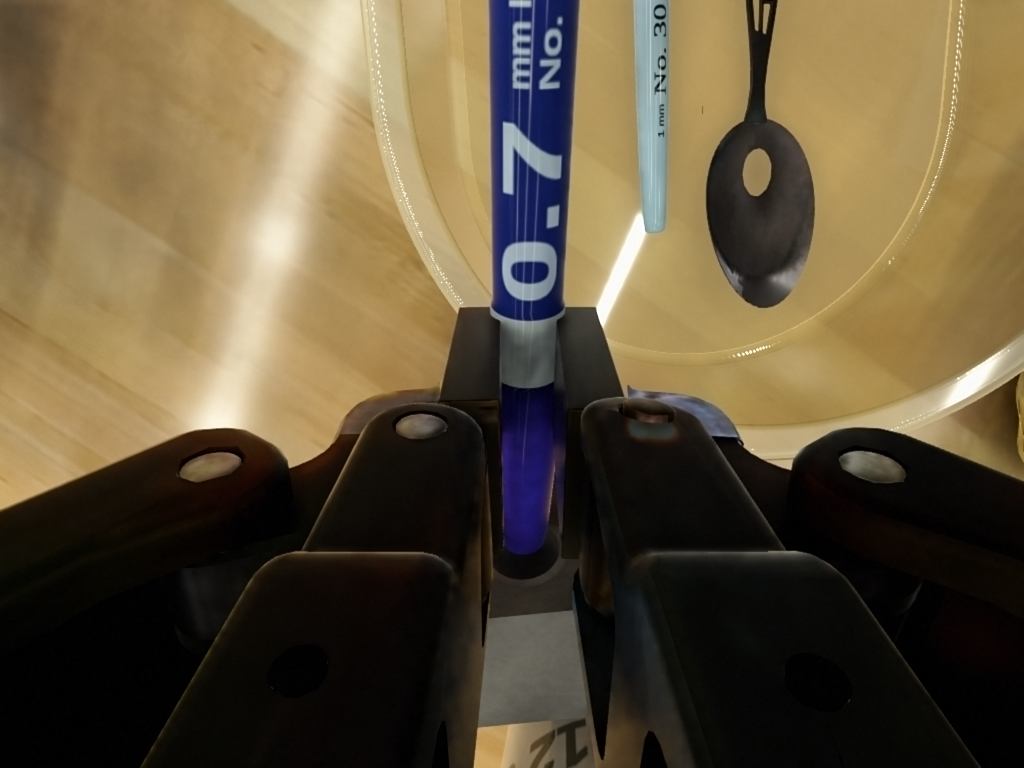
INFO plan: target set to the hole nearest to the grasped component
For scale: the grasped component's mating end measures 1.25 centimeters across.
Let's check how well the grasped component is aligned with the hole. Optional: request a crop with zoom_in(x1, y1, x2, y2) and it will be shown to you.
zoom_in(350, 370, 640, 660)
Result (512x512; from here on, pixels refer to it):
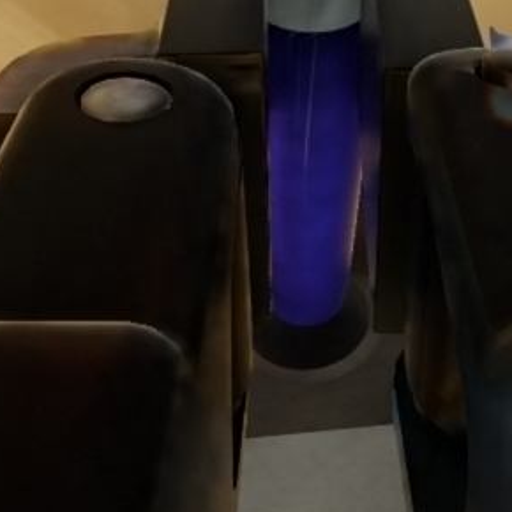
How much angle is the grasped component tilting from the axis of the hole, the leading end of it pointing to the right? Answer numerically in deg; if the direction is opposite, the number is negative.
-4
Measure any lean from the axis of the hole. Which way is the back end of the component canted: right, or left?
It's canted right.
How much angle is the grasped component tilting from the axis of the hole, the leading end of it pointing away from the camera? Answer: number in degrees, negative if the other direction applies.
0
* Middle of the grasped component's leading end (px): (305, 294)
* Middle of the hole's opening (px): (305, 315)
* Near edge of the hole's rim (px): (310, 369)
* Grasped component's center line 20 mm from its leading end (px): (307, 174)
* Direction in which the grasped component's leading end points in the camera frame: [0.00, 0.81, 0.58]
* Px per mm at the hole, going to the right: 8.1
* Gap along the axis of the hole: 3.2 mm
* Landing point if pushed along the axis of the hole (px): (306, 311)
